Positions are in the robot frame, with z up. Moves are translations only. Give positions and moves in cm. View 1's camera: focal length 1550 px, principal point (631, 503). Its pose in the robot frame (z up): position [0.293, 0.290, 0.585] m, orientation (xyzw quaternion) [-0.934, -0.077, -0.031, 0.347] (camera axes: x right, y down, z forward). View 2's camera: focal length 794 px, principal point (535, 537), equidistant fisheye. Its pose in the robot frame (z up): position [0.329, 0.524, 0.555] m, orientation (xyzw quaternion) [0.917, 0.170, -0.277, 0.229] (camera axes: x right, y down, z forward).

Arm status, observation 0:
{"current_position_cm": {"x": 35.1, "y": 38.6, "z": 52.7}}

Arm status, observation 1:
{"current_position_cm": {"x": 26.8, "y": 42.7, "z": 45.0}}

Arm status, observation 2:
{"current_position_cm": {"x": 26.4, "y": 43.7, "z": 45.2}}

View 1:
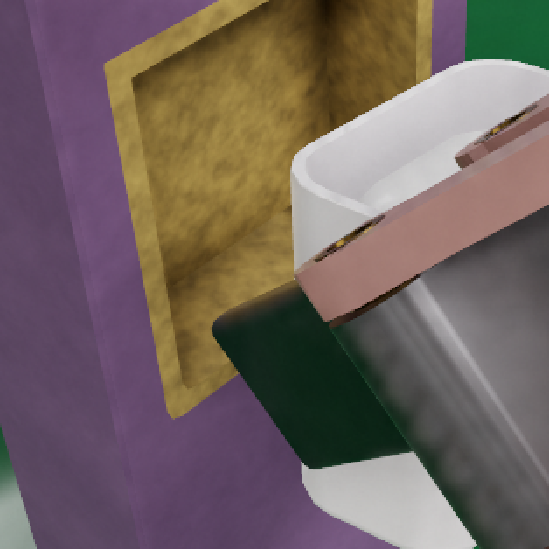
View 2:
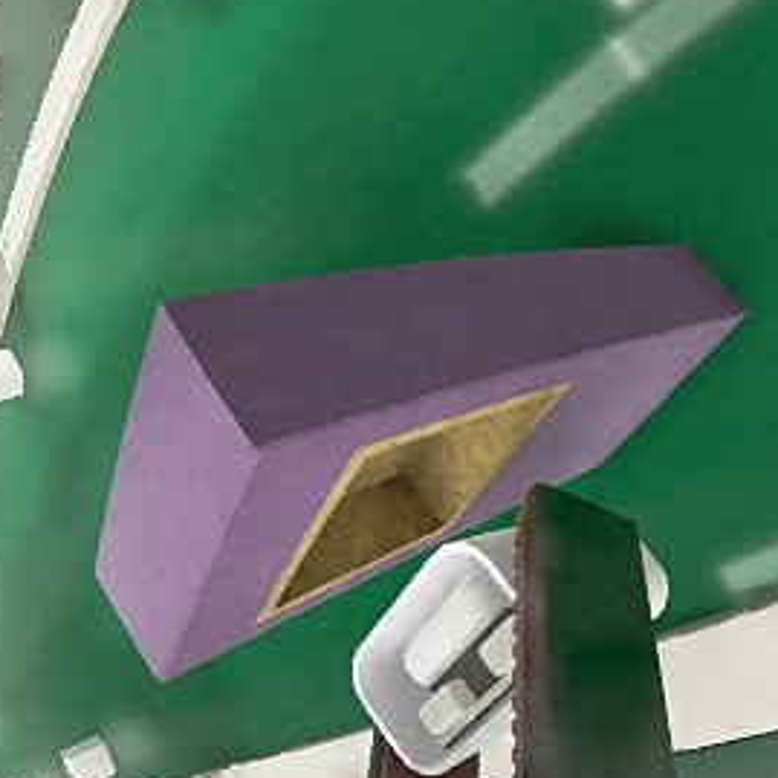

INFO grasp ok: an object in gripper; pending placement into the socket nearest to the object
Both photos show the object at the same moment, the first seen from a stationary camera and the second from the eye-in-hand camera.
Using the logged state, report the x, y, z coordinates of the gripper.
{"x": 26.4, "y": 43.7, "z": 45.2}

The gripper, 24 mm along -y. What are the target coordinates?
{"x": 26.4, "y": 41.3, "z": 45.2}
